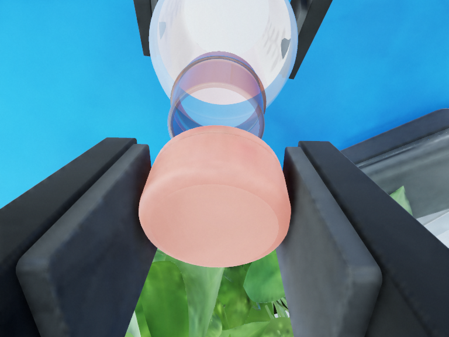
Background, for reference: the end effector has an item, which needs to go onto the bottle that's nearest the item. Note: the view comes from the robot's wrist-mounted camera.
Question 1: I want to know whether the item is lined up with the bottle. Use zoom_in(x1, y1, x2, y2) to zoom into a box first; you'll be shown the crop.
zoom_in(80, 30, 310, 260)
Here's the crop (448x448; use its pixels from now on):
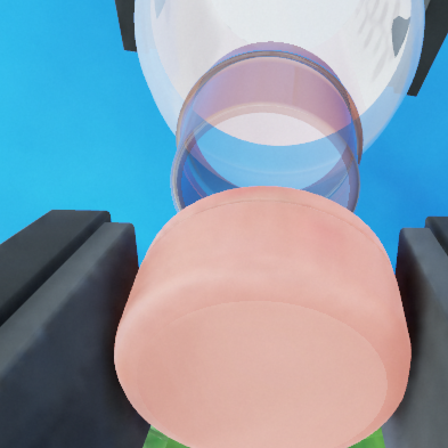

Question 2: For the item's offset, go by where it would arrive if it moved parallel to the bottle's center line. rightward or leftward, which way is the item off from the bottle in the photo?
rightward

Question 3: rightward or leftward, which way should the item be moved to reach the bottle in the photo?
leftward

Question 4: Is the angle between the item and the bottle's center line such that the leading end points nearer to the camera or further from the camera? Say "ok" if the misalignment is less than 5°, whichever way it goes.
ok

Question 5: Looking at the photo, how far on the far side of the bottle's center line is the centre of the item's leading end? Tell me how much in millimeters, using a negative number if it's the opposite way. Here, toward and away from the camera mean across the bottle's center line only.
+5.4
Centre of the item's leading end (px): (268, 290)
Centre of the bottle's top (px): (265, 193)
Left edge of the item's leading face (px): (144, 280)
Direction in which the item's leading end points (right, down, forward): [0.02, -0.64, 0.77]
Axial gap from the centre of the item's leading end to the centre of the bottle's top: 13.4 mm
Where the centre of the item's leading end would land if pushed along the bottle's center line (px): (272, 227)
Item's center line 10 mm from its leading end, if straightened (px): (263, 352)
